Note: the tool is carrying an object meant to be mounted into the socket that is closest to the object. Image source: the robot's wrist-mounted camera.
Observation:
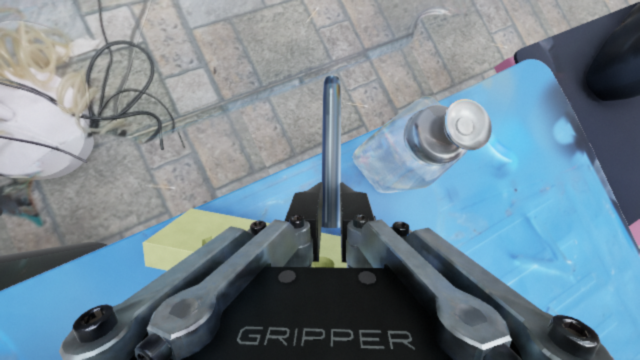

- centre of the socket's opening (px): (323, 263)
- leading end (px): (330, 226)
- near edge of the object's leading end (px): (329, 228)
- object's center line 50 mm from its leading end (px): (331, 143)
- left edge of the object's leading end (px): (321, 226)
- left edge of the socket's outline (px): (313, 261)
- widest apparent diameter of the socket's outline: 22 px
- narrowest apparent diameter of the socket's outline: 14 px
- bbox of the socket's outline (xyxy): [312, 256, 334, 271]
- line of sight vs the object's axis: 81.9°
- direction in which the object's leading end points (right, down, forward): [-0.01, 1.00, -0.05]
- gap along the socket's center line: 27.2 mm
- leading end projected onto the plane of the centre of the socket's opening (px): (324, 263)
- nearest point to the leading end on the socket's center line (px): (330, 226)
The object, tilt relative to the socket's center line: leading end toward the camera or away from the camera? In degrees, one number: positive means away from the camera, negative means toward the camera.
-21.7
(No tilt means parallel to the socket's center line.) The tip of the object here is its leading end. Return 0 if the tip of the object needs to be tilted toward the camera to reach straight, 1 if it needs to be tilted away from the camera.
1
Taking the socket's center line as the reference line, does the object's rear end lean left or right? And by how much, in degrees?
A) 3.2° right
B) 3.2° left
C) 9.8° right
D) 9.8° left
D
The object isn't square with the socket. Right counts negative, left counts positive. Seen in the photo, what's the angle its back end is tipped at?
9.8°
